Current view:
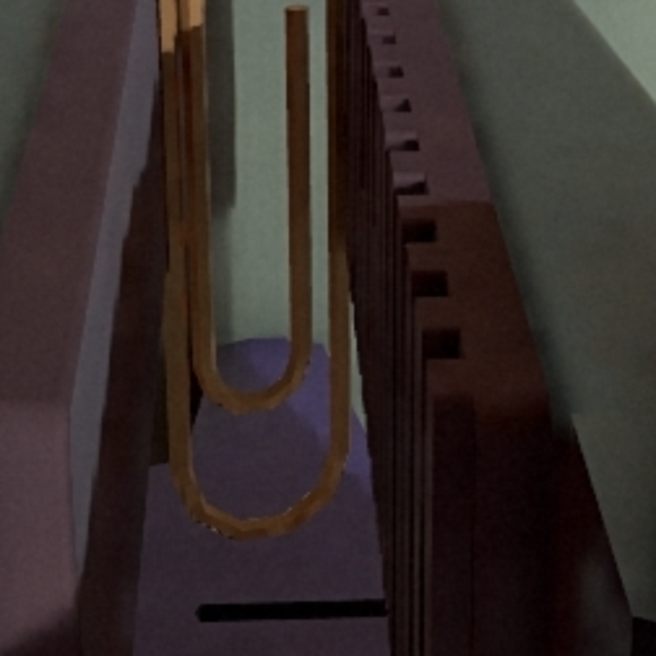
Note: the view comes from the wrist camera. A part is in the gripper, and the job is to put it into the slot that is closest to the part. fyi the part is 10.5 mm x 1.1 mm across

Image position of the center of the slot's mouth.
[293, 610]
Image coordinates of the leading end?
[263, 536]
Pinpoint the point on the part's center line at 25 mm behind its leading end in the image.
[254, 115]
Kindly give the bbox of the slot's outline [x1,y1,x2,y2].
[194, 598, 393, 622]
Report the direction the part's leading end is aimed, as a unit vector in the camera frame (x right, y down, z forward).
[0.02, 0.93, 0.36]
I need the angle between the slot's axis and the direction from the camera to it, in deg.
57°
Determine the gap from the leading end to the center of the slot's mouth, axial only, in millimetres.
4.7 mm
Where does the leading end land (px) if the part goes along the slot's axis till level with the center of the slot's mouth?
[264, 607]
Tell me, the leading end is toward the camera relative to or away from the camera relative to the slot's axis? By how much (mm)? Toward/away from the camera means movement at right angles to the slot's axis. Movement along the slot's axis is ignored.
away, 0.3 mm
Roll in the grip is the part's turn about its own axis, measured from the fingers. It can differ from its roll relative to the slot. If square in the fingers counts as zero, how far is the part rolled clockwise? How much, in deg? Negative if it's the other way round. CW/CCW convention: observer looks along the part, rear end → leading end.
-15
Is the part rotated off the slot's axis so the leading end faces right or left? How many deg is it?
0°
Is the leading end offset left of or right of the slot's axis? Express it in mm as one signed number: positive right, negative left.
-1.6
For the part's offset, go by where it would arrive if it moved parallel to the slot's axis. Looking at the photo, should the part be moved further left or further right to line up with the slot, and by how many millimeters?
Further right, 1.6 mm
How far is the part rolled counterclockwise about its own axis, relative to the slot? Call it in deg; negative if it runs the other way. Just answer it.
14
